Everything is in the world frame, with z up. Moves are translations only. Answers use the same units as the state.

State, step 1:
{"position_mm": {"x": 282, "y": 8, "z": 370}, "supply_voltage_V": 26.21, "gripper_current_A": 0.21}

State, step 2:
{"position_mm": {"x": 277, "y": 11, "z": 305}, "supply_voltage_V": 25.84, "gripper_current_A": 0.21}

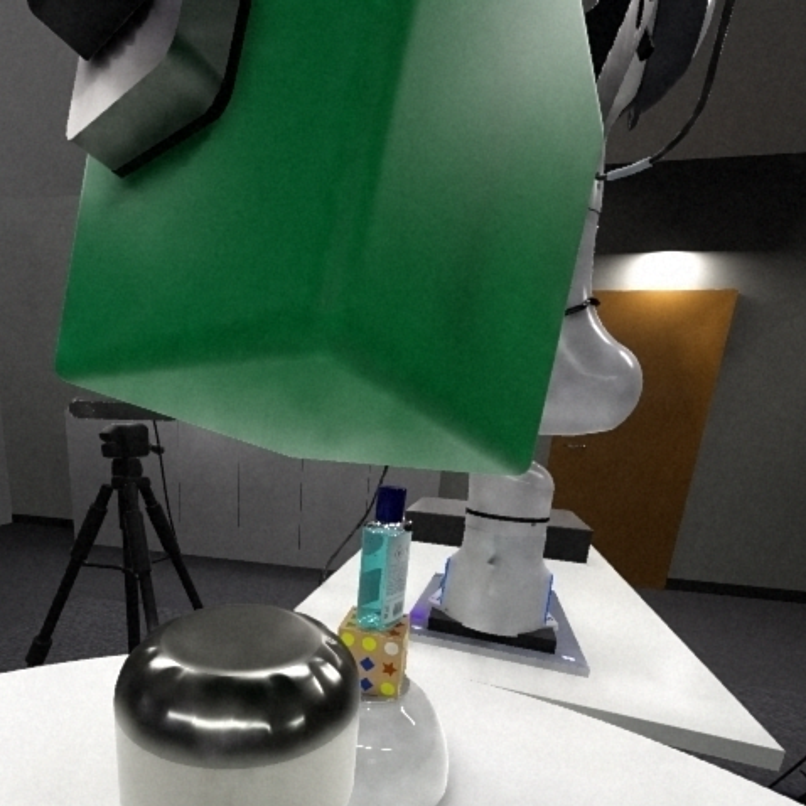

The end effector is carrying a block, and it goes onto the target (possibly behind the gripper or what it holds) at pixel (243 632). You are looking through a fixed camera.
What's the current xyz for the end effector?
{"x": 277, "y": 11, "z": 305}
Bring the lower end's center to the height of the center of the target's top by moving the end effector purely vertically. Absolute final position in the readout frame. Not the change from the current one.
{"x": 277, "y": 11, "z": 270}
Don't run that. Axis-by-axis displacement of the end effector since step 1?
{"x": -5, "y": 3, "z": -65}
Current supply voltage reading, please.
25.84 V
